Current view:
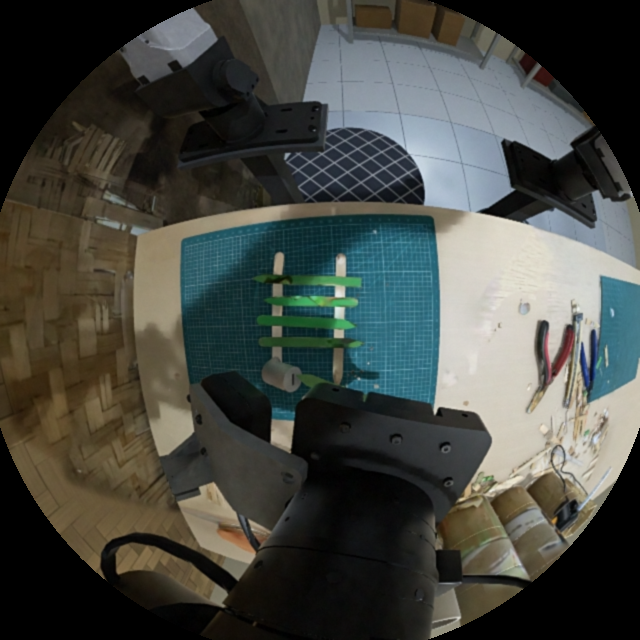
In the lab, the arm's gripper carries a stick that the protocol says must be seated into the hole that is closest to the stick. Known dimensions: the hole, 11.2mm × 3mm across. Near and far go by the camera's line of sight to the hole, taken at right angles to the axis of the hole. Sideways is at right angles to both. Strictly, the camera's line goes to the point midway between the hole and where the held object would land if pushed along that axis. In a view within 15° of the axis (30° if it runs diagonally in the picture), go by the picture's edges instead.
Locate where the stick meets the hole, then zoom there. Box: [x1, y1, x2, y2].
[250, 320, 350, 420]
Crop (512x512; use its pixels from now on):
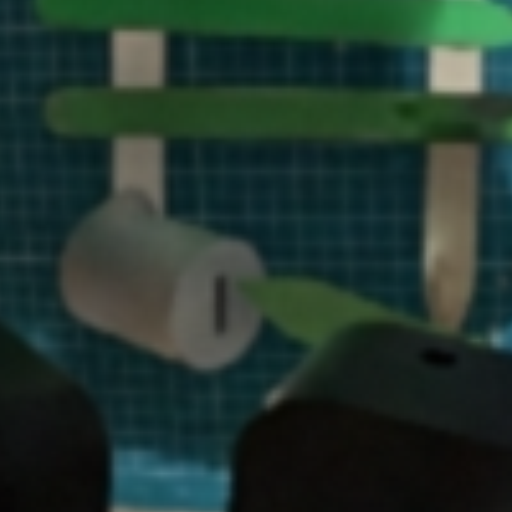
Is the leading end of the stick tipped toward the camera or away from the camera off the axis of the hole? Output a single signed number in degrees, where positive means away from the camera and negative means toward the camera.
-10
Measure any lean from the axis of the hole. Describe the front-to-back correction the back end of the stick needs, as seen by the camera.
Leaning toward the camera
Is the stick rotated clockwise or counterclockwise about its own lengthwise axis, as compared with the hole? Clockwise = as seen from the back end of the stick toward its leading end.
clockwise
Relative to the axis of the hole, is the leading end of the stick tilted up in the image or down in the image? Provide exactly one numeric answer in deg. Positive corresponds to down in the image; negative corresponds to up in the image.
-4
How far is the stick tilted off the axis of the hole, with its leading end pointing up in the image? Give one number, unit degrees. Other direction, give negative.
+4
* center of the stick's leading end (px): (236,282)
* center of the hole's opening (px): (220,305)
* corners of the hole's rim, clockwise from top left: (214,277), (226,273), (226,332), (214,336)
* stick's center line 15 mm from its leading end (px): (306,310)
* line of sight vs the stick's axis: 58°
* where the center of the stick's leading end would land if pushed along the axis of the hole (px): (229,279)
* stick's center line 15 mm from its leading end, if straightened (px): (300,302)
